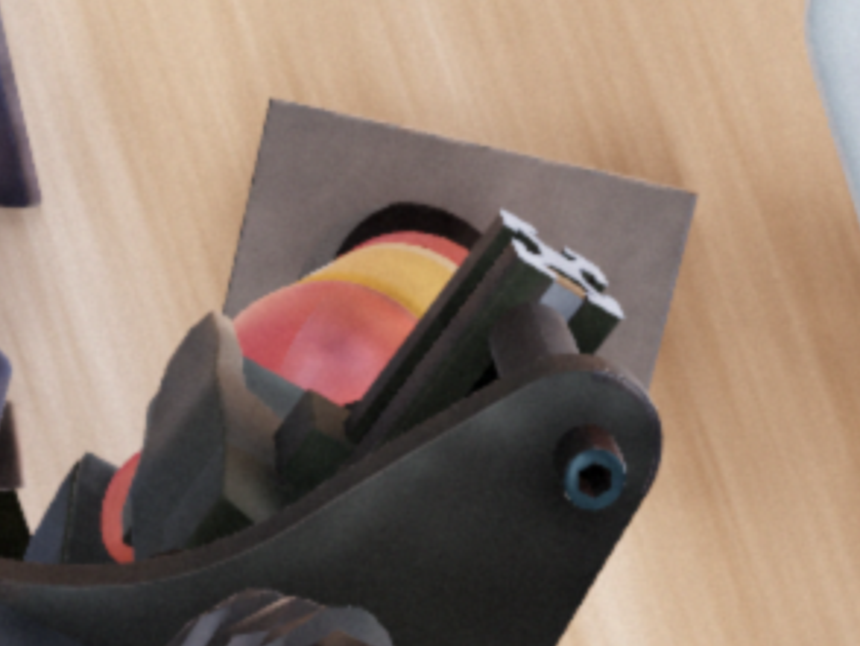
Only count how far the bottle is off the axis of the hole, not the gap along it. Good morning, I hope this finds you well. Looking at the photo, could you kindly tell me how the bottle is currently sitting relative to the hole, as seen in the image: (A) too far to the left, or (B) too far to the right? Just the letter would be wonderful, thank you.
B

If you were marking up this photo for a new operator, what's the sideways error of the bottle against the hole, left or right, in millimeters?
Right, 2.2 mm

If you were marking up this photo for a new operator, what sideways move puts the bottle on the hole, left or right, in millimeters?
Left, 2.2 mm

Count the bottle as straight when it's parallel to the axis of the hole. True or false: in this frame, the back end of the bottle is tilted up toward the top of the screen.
False

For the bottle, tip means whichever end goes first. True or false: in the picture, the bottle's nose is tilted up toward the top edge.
True

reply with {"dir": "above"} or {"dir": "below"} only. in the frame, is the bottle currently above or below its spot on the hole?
{"dir": "below"}

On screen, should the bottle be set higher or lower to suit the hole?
higher

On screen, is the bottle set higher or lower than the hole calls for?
lower

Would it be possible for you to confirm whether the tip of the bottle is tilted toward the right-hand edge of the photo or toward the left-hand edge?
It is tilted toward the right-hand edge.

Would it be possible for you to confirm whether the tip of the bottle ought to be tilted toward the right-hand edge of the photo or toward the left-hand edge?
It ought to be tilted toward the left-hand edge.
